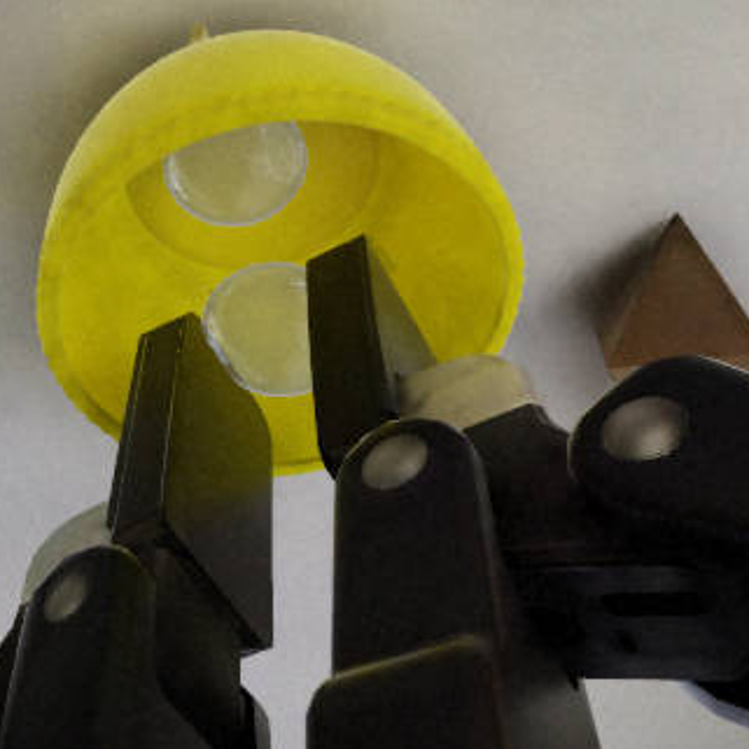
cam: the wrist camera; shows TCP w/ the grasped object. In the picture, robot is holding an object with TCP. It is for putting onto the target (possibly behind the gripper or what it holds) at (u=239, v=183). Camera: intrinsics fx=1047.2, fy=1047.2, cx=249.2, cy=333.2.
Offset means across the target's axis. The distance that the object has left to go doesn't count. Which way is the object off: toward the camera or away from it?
Away from the camera, 8.4 mm.
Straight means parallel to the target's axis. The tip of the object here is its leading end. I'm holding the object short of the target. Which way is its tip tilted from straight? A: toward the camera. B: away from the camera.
B
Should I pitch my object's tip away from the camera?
No.
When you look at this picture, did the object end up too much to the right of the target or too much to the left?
right
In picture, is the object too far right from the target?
Yes
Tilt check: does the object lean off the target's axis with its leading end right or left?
right
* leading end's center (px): (276, 318)
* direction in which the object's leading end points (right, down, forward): [-0.05, -0.63, 0.78]
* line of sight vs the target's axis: 34°
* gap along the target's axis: 19.0 mm
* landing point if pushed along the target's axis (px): (259, 230)
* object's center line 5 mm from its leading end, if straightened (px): (281, 345)
